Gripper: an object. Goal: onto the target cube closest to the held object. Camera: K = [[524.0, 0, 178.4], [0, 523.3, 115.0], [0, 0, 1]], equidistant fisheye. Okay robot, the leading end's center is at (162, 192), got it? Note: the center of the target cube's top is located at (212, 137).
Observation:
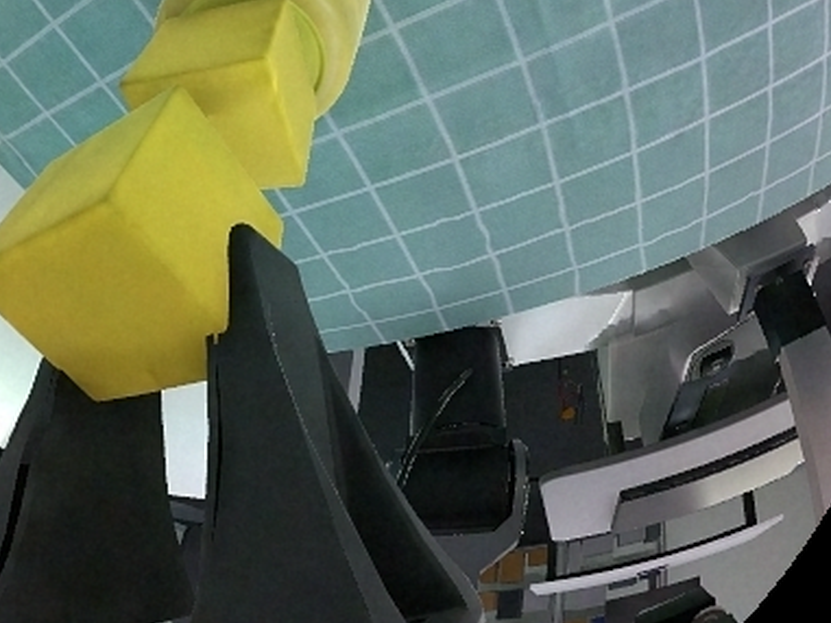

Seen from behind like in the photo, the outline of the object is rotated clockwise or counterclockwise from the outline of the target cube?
counterclockwise
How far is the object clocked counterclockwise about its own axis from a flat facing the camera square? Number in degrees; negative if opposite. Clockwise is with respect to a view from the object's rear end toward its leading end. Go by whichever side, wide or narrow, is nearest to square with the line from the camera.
-32
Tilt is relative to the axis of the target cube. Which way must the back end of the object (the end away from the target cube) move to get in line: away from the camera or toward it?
Away from the camera
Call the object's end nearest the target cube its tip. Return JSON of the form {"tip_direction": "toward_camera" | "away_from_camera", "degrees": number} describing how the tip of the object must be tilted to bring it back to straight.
{"tip_direction": "toward_camera", "degrees": 9}
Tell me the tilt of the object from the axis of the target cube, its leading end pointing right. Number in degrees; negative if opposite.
0
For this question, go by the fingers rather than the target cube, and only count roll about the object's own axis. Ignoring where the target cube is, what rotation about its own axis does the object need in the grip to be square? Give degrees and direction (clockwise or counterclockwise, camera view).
2° clockwise
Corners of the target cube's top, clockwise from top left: (115, 84), (266, 56), (305, 187), (170, 198)
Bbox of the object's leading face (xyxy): [49, 80, 285, 277]
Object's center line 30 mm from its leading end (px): (110, 303)
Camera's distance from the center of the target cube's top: 11.7 cm
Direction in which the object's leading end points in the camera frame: [0.24, -0.44, 0.86]
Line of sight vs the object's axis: 39 degrees
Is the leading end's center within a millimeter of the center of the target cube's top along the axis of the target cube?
No
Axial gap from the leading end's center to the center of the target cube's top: 20.6 mm
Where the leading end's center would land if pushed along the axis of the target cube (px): (192, 130)
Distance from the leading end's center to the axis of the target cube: 4.8 mm
